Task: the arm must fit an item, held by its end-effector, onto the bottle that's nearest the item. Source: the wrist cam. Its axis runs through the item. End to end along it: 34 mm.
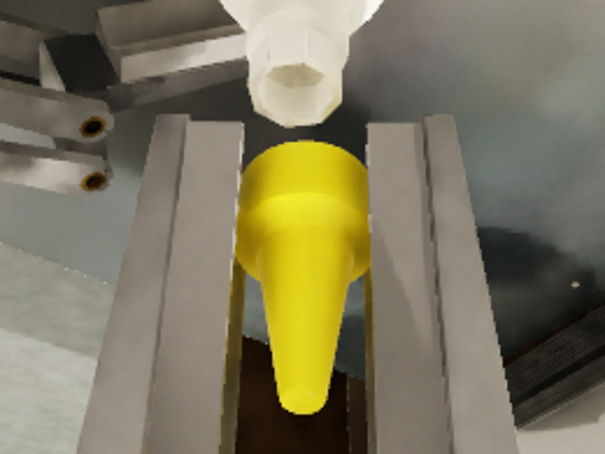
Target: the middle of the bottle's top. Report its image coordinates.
(295, 92)
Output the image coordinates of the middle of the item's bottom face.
(306, 189)
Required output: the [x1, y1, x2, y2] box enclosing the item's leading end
[239, 138, 373, 236]
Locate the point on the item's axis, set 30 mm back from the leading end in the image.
(303, 372)
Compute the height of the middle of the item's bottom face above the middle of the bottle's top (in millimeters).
16.1 mm
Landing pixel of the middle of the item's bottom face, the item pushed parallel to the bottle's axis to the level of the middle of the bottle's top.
(307, 115)
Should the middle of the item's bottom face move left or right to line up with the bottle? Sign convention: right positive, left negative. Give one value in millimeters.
-2.2
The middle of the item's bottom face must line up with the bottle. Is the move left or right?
left
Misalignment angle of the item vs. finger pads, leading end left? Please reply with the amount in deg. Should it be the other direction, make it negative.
0.5
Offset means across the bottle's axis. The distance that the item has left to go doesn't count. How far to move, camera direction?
5.0 mm toward the camera.
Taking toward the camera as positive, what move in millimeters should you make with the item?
5.0 mm
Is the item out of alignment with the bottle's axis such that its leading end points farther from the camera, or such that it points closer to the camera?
farther
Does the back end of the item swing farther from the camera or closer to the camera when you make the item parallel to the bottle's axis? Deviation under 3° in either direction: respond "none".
farther
